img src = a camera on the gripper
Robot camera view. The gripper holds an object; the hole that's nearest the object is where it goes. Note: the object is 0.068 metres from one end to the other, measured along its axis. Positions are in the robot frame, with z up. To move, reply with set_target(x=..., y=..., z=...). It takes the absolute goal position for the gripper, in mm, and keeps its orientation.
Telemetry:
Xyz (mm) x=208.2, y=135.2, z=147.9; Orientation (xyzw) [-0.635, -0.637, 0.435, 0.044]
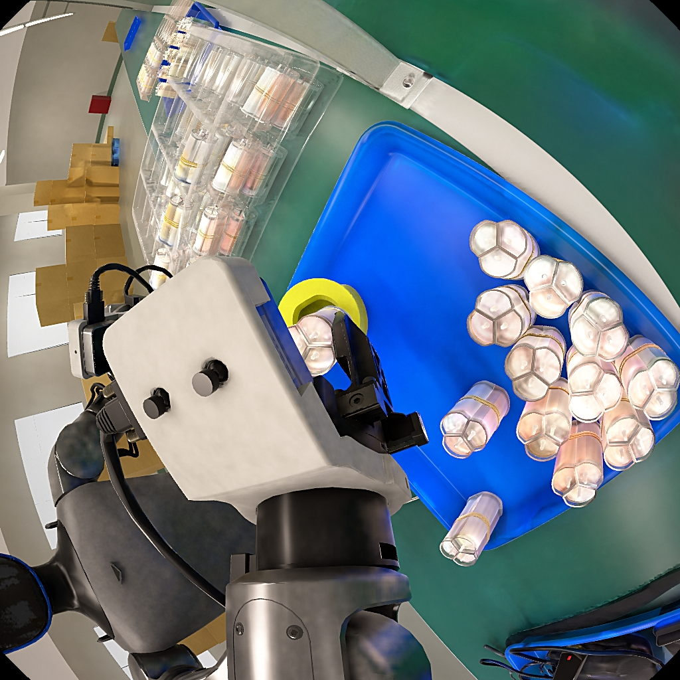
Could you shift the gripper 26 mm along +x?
set_target(x=234.2, y=135.2, z=147.9)
